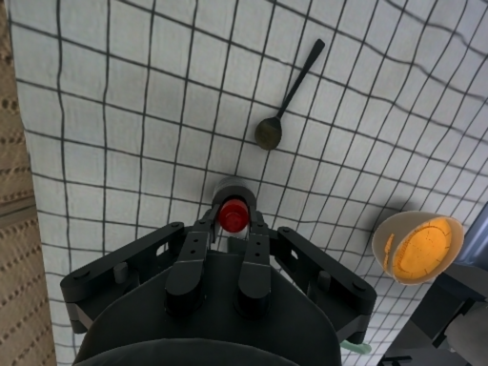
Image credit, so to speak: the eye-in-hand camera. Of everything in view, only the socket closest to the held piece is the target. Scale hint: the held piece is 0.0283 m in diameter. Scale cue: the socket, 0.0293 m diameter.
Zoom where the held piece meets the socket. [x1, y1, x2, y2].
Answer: [200, 180, 300, 280]
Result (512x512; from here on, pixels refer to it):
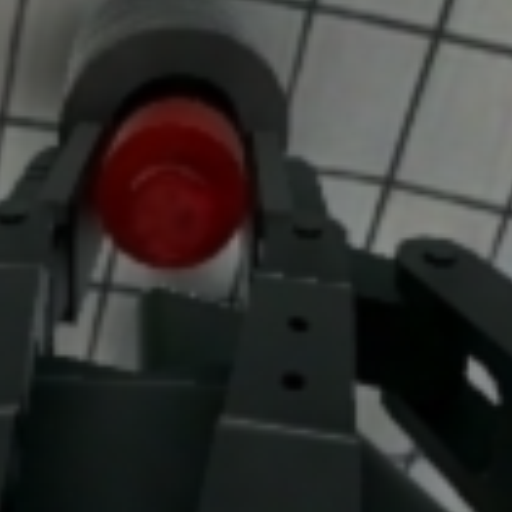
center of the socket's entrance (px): (176,136)

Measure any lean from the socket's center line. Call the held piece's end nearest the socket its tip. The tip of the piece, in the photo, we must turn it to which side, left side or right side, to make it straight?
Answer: left

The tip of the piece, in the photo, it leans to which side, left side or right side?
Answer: right
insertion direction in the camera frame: [-0.14, -0.27, 0.95]
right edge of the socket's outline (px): (242,124)

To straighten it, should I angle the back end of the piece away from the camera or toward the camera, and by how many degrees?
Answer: Away from the camera, 11 degrees
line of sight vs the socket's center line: 25 deg
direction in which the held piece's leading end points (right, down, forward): [0.00, -0.09, 1.00]
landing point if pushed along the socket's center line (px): (175,148)
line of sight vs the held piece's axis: 17 deg

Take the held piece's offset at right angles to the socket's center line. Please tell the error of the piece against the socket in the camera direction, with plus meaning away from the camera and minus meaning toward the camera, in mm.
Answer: +2.6 mm

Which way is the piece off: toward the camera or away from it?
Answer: Away from the camera, 2.6 mm.
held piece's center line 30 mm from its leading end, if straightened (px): (190,244)
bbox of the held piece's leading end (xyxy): [110, 98, 244, 228]
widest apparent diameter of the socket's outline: 135 px
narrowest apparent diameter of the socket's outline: 122 px
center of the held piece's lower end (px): (177,164)
